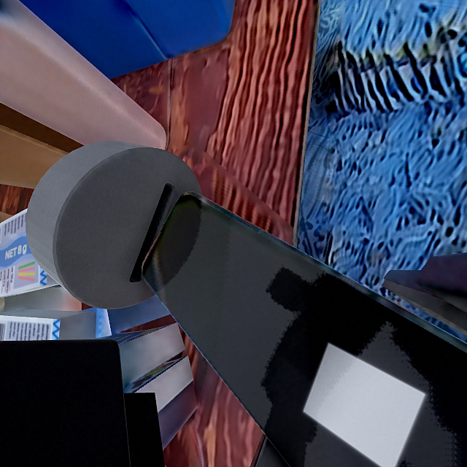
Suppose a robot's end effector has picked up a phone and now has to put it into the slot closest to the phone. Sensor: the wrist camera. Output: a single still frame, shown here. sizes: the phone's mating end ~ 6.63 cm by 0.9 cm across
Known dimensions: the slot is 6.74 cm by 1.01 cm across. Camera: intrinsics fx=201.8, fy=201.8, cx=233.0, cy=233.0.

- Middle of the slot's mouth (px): (153, 233)
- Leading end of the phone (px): (163, 231)
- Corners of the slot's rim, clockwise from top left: (166, 181), (176, 187), (141, 281), (128, 282)
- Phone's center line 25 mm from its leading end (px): (189, 252)
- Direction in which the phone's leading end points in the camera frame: [-0.74, -0.52, 0.42]
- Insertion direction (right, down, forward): [-0.85, -0.32, 0.42]
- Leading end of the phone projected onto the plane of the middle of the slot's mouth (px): (157, 228)
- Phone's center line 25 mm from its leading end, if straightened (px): (193, 244)
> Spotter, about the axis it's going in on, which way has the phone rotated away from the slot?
Counterclockwise
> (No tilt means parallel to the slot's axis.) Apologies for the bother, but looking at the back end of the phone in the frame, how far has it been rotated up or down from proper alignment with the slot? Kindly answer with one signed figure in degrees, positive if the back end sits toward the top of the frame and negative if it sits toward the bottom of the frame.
-13°
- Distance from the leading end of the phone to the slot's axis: 4 mm
